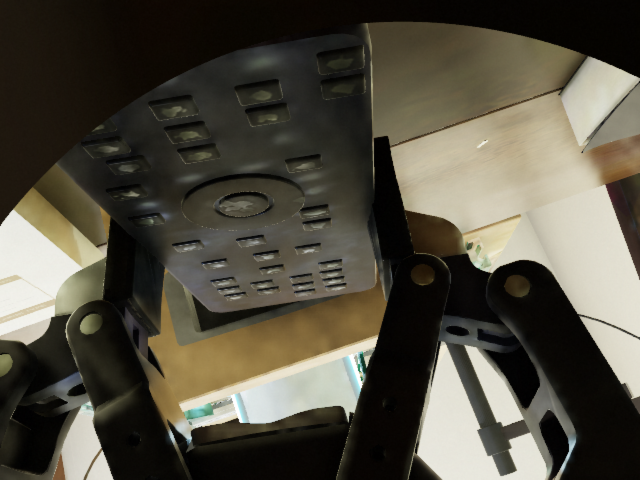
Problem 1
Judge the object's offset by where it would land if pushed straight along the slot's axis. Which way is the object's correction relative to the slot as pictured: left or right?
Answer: Left
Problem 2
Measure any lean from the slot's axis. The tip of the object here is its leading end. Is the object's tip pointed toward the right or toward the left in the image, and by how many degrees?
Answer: Toward the right, 3°
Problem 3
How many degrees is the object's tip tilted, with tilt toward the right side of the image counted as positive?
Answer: 3°
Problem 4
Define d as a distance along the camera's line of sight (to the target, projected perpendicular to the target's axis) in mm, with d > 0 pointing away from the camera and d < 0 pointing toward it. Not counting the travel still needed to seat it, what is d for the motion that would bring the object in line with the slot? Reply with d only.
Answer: 5
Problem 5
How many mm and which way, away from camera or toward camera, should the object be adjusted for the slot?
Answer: 5 mm away from the camera.
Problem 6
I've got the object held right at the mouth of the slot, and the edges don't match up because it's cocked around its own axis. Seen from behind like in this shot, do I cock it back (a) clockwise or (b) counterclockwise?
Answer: b
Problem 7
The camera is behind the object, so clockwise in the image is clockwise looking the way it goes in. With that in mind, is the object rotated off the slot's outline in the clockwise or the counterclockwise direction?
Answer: It's rotated off in the clockwise direction.
